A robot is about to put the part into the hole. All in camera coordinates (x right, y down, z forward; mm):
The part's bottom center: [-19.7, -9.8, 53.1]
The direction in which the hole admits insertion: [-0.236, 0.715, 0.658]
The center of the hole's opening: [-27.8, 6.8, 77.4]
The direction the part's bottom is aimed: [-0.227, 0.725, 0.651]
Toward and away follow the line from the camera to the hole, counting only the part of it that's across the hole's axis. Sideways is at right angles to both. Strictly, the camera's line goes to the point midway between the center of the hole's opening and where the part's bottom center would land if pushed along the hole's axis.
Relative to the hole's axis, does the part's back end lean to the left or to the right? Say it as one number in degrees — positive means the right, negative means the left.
0

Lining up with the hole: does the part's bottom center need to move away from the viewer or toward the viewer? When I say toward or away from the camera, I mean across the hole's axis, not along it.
Away

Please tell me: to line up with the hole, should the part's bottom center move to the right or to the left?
Right

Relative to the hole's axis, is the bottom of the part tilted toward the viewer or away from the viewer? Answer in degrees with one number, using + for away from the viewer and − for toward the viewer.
-1
